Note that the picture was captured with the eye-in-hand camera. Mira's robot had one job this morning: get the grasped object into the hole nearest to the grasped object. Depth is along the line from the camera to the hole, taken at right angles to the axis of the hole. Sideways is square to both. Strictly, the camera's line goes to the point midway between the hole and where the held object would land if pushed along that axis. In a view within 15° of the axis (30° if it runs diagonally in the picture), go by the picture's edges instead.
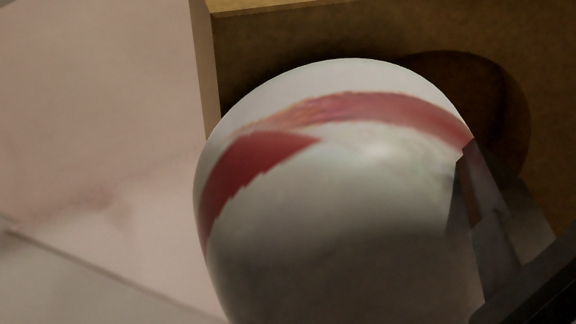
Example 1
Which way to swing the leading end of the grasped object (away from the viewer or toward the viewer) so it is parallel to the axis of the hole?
Toward
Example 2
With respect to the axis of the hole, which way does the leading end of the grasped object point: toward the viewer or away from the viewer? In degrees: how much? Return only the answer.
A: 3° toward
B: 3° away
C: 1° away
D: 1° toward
B
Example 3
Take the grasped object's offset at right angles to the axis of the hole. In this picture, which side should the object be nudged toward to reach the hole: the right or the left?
It should be nudged toward the right.
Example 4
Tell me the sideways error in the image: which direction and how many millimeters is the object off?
Left, 22.1 mm
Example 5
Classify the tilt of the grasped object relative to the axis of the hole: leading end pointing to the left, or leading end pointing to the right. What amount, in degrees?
2° right
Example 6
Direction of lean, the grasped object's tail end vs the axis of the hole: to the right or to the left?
Left
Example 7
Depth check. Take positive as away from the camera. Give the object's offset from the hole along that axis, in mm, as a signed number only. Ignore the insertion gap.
-17.9
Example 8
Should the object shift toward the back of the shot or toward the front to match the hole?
Toward the back
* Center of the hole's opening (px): (413, 167)
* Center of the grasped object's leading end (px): (334, 182)
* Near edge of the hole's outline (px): (365, 71)
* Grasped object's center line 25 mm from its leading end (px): (358, 240)
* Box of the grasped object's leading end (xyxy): [192, 56, 464, 285]
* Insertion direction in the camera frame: [-0.33, -0.63, 0.70]
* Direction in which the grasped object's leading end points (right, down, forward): [-0.28, -0.61, 0.74]
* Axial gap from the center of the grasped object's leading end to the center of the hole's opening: 8.5 mm
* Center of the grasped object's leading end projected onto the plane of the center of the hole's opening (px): (325, 164)
